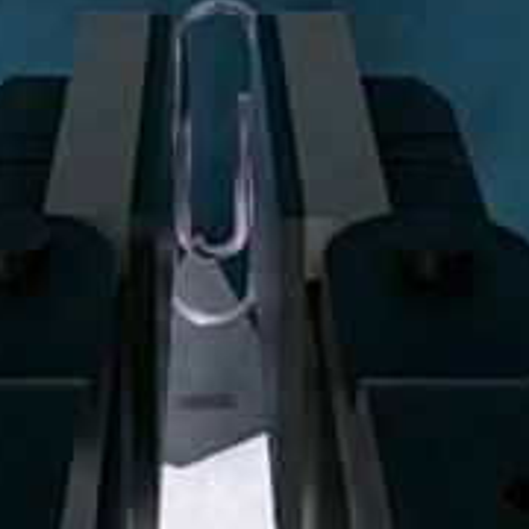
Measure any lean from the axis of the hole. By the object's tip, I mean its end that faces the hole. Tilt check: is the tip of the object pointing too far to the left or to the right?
left
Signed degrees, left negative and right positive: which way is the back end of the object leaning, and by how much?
+5.4°
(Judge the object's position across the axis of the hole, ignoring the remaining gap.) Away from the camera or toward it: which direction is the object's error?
Away from the camera.
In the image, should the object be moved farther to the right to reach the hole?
No
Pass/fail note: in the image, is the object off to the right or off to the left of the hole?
Off to the right
